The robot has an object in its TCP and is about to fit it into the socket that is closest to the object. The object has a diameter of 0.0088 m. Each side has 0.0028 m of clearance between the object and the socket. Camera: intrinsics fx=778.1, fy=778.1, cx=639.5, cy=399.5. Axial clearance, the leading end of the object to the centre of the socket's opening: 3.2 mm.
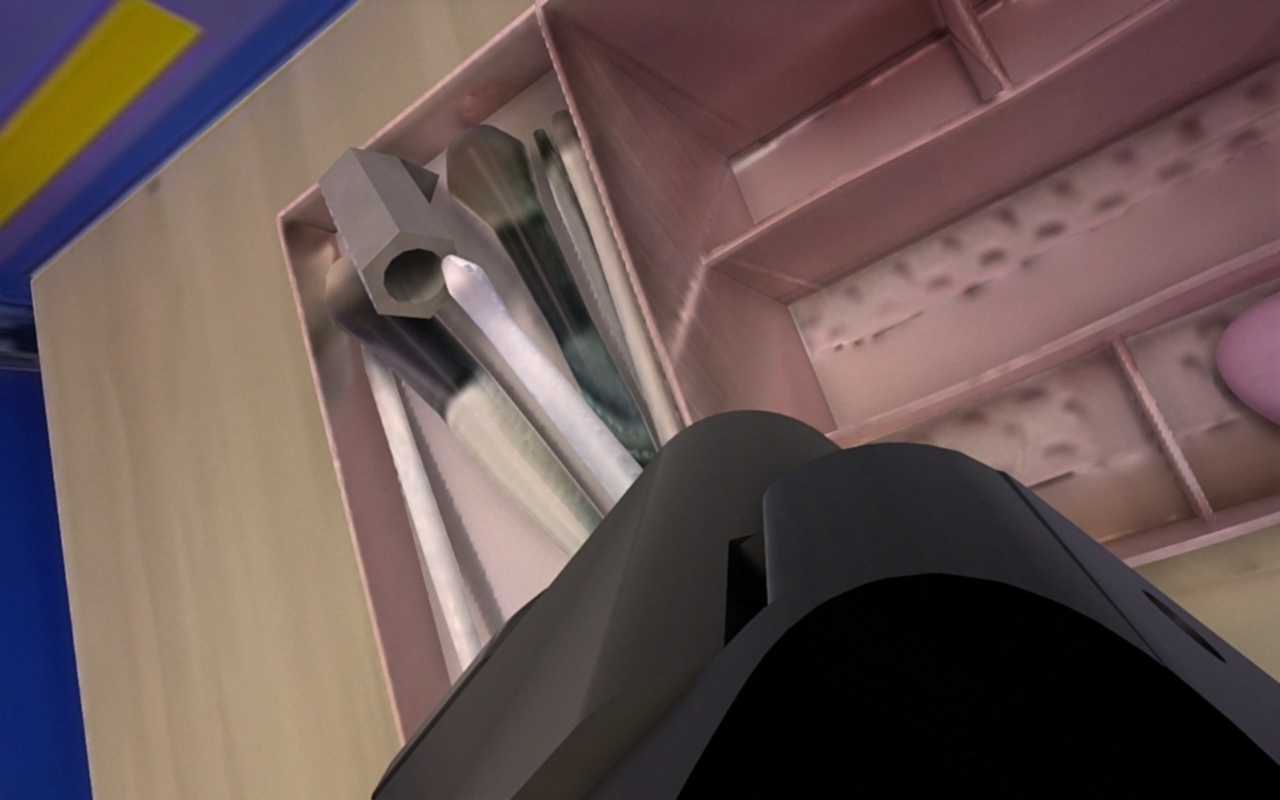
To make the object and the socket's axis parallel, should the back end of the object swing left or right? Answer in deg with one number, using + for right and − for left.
-4
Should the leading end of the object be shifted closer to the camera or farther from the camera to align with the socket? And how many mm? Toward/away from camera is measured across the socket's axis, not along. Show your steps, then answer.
Leading end at (449,262), socket at (415,277)
Gap along the axis ≈ 3.2 mm
Pushed straight in, it lands at (445,255)
Its miss has a component of 4.2 px closer to the camera
Scale that way ≈ 3.86 px/mm
Offset = 4.2 / 3.86 = 1.1 mm
Final answer: Farther, 1.1 mm
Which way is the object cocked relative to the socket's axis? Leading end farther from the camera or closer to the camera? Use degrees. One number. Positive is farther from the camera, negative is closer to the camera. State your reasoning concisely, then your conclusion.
If it were straight, the object would be seen about 33° from end-on
It's seen about 43° from end-on
Its back end leans 43 - 33 = 10° farther from the camera, so its leading end points closer to the camera
Final answer: -10
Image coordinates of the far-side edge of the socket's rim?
(430,299)
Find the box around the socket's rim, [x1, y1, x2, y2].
[383, 248, 446, 303]
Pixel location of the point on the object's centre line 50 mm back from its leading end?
(565,406)
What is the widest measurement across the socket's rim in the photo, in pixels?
64 px
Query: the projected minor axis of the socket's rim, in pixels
54 px
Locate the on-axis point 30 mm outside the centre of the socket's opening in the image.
(457,350)
